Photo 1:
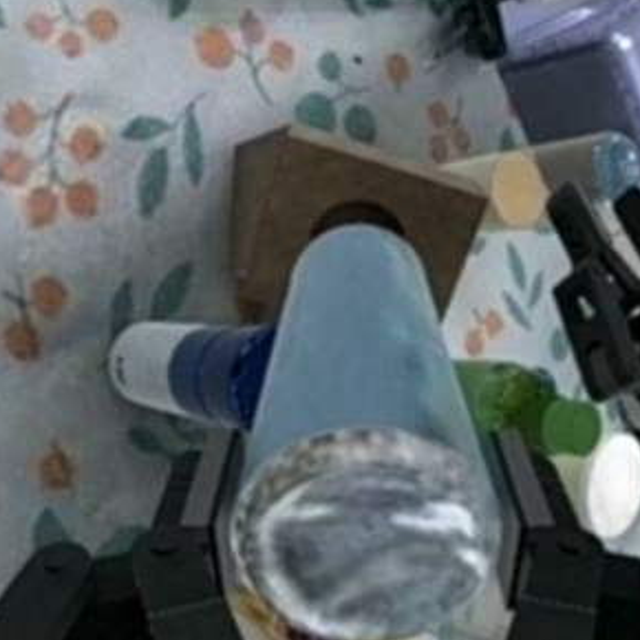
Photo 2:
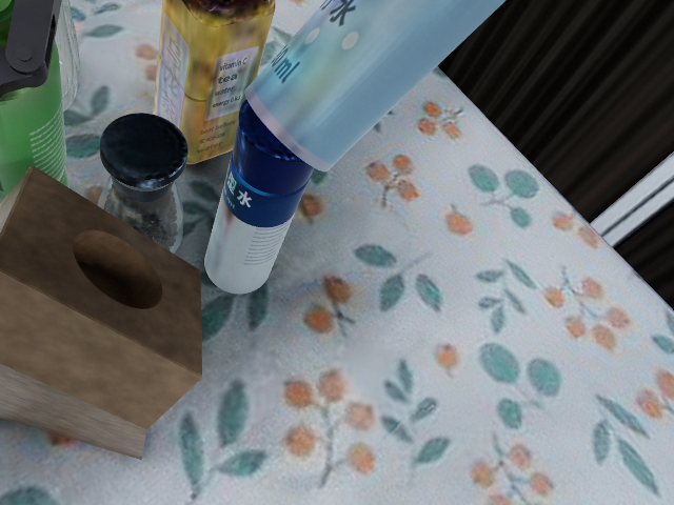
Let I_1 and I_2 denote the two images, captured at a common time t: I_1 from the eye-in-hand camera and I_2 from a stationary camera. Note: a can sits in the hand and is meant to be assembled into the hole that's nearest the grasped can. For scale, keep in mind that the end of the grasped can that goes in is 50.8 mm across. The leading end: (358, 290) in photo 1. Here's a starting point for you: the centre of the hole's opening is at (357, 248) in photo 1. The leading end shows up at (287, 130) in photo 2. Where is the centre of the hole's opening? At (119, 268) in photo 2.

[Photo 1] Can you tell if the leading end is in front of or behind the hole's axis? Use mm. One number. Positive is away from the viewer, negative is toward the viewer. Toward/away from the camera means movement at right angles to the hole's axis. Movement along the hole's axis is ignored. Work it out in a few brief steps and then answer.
Photo 1: leading end at (358, 290), hole at (357, 248)
Photo 2: leading end at (287, 130), hole at (119, 268)
Let g be the gap along the axis, d the offset away from photo 1's camera, and s the offset to the right in photo 1
s ≈ 0.0 mm
In photo 1 it looks 15.6 mm out along the axis: 0.3 g + 0.95 d = 15.6
In photo 2 it looks 92.8 mm out along the axis: 0.86 g + 0.4 d - 0.32 s = 92.8
Solving: g = 117.5 mm, d = -20.7 mm
=> -20.7
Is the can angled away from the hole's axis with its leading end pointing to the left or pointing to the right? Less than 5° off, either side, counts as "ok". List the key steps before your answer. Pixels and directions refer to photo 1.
Leading end at (358, 290)
50 mm back along its center line: (359, 346)
If it were straight, that would be at (360, 346)
The difference has a component of 1.0 px to the left
At about 3.21 px/mm, that's 1.0 / 3.21 = 0.3 mm
Its back end leans asin(0.3 / 50) = 0° that way
=> ok
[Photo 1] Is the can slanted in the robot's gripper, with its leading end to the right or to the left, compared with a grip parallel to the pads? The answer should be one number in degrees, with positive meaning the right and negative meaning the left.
0
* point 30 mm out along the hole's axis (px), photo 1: (357, 266)
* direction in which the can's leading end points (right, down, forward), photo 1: [-0.12, -0.41, 0.90]
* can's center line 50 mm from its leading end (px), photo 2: (368, 46)
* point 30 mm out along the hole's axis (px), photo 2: (155, 230)
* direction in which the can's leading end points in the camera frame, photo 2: [-0.70, 0.65, 0.29]
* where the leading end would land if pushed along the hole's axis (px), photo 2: (128, 297)
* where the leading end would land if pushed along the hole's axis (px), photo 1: (355, 211)
